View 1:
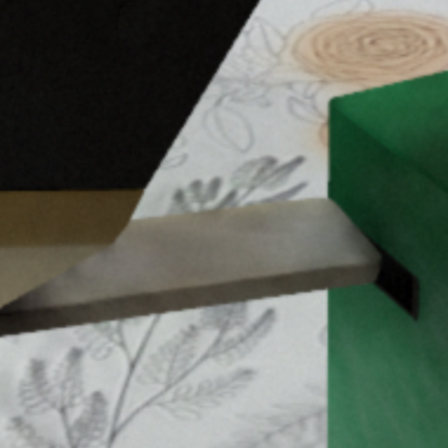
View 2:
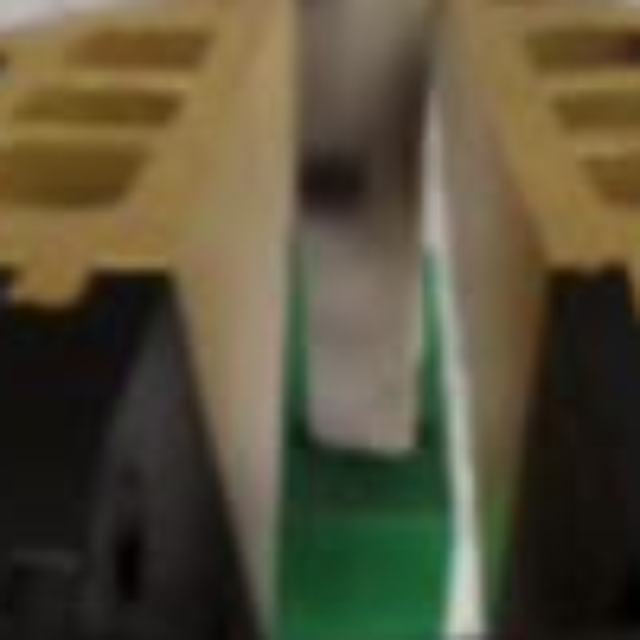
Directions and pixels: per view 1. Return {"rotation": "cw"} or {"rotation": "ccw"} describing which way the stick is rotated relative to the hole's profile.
{"rotation": "cw"}

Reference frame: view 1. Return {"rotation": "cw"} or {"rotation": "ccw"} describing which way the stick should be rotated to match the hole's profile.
{"rotation": "ccw"}

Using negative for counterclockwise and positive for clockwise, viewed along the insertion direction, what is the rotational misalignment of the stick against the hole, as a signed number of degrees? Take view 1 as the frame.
+9°

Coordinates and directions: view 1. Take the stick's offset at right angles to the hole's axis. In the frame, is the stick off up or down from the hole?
up

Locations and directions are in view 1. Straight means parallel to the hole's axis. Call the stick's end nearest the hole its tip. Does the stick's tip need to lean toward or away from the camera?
It needs to lean toward the camera.

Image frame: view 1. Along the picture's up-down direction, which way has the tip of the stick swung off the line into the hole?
Downward

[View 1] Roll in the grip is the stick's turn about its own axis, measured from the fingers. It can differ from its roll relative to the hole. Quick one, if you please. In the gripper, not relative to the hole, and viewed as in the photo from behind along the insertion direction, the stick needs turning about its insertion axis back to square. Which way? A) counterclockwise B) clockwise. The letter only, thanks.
A

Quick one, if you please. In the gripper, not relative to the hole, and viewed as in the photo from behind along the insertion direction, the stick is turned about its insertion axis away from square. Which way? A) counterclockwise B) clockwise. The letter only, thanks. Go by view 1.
B

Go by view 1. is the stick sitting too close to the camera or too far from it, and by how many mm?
too close to the camera, 2.3 mm

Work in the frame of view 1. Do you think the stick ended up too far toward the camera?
Yes
